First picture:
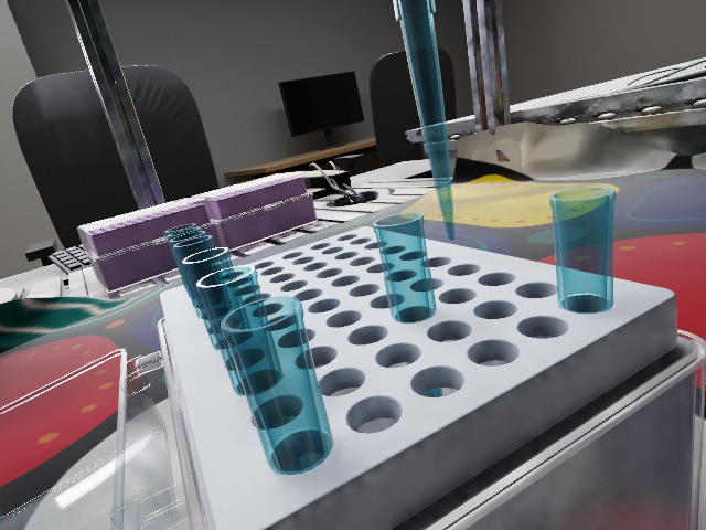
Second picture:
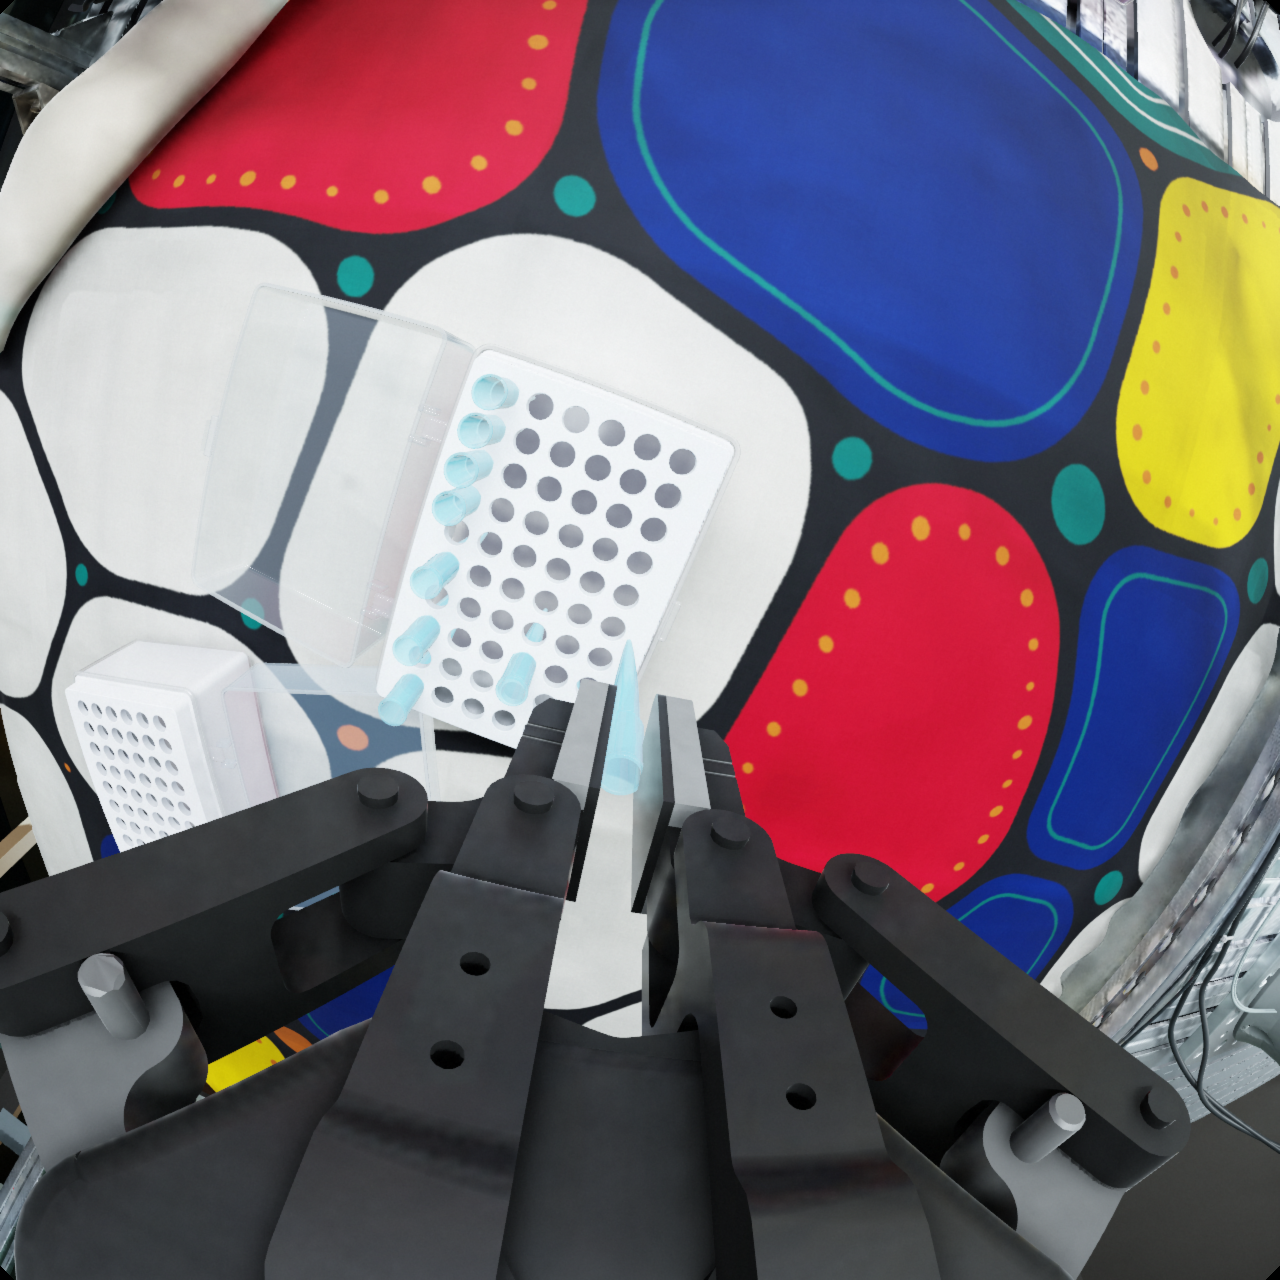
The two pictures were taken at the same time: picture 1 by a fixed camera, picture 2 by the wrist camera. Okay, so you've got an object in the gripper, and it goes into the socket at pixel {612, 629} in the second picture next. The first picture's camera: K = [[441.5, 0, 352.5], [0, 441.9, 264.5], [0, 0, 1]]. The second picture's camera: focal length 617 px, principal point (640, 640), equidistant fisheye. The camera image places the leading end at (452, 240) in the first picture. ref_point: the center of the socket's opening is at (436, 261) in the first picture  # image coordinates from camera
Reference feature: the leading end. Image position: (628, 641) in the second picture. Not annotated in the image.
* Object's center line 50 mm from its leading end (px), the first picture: (417, 26)
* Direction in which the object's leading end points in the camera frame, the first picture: [0.22, 0.93, 0.29]
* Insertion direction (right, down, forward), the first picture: [0.21, 0.93, 0.29]
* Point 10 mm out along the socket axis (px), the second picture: (611, 640)
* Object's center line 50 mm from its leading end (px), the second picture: (623, 723)
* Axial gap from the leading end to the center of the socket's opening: 4 mm
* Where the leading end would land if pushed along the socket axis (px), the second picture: (629, 636)
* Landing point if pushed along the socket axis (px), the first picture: (454, 255)

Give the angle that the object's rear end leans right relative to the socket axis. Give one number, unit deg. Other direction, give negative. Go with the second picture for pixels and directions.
-1

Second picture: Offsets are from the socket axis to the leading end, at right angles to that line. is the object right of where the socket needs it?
yes

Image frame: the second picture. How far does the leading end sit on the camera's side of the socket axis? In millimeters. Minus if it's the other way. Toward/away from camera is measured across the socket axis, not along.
-2

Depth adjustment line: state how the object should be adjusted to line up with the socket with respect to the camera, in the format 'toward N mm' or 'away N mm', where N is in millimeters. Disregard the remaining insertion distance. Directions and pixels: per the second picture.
toward 2 mm
